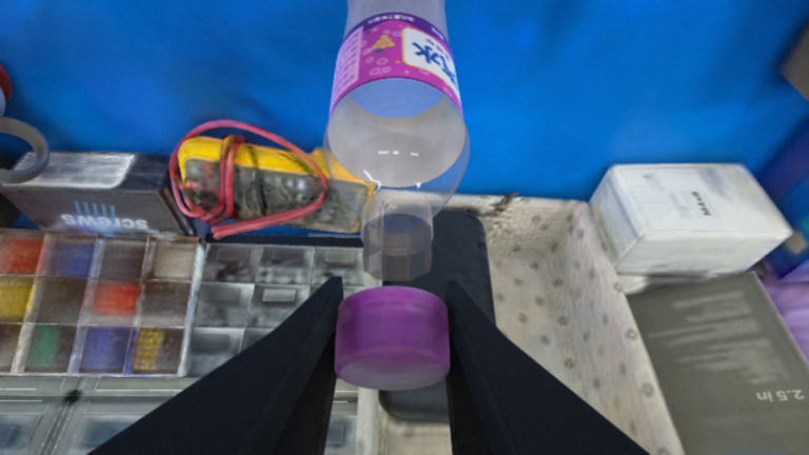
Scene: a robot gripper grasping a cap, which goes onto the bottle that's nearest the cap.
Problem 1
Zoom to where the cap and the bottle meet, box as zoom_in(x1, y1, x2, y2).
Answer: zoom_in(280, 80, 620, 420)
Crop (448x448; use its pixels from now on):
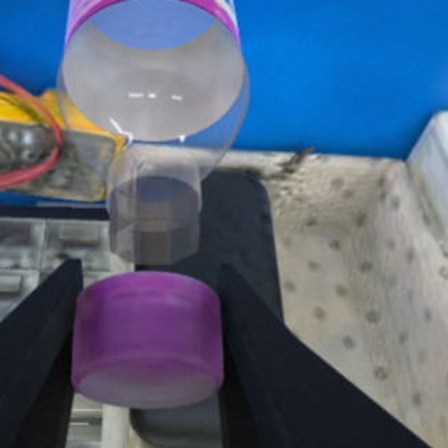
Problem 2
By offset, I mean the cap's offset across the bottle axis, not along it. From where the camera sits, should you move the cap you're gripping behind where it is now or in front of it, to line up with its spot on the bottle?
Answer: Behind
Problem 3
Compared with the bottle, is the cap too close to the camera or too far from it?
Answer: Too close
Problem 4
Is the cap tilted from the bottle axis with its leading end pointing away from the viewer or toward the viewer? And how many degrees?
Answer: away, 1°
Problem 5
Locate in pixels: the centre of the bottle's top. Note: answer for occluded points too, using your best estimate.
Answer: (154, 242)
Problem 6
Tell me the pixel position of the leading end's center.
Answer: (148, 306)
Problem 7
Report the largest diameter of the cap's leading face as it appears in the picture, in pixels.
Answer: 144 px
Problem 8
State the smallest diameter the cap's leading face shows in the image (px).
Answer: 65 px
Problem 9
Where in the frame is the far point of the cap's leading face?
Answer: (148, 335)
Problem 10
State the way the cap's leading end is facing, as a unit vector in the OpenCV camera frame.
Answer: [-0.01, -0.79, 0.61]
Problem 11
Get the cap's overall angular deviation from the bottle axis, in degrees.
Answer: 1°
